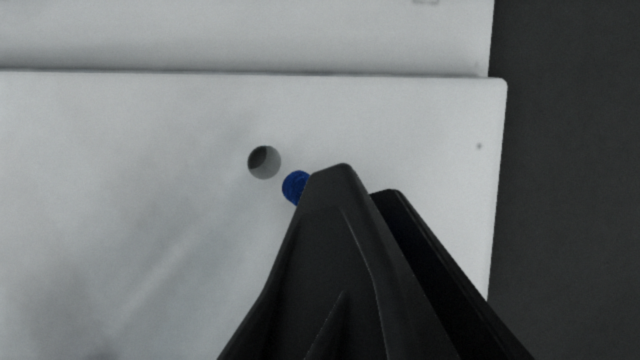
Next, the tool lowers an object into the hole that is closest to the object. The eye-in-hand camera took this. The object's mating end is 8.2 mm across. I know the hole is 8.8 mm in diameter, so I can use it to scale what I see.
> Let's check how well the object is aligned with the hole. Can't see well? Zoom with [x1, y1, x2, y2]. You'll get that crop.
[220, 110, 330, 220]
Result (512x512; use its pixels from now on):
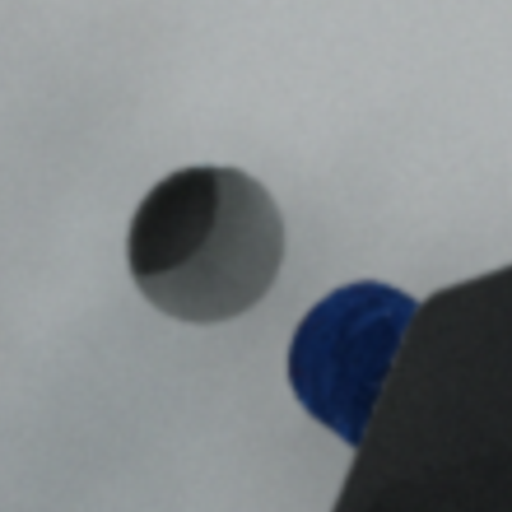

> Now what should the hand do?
Swing the object's tail end 7° left and 5° up in the image, pivoting on its leading end. Shift the object 3.9 mm left and 3.3 mm up in the image. Then guide it straight in.

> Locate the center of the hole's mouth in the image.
(207, 244)

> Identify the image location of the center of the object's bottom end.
(354, 351)

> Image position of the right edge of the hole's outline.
(284, 239)

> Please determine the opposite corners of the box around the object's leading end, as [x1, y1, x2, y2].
[282, 276, 423, 425]

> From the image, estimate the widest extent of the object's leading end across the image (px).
153 px

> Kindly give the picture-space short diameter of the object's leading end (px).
132 px

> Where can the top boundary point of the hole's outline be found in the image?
(205, 165)

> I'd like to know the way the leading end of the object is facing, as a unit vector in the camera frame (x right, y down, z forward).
[-0.46, -0.28, 0.85]

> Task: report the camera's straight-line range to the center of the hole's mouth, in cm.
15.9 cm

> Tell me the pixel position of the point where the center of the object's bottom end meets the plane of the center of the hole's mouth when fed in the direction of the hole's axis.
(274, 296)

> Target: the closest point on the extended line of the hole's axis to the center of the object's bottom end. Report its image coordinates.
(282, 295)
